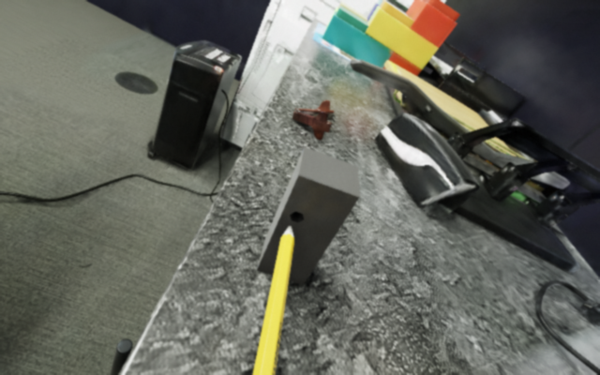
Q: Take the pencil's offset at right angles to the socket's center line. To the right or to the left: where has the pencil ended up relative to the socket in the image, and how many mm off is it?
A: To the left, 2.9 mm
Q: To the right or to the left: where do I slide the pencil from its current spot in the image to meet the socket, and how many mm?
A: To the right, 2.9 mm
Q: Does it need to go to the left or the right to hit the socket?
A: right
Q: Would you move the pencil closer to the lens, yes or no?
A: Yes
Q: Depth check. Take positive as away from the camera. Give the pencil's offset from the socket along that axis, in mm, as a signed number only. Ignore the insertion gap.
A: +3.7
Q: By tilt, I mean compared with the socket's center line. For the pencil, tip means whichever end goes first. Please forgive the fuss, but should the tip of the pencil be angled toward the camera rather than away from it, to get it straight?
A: Yes
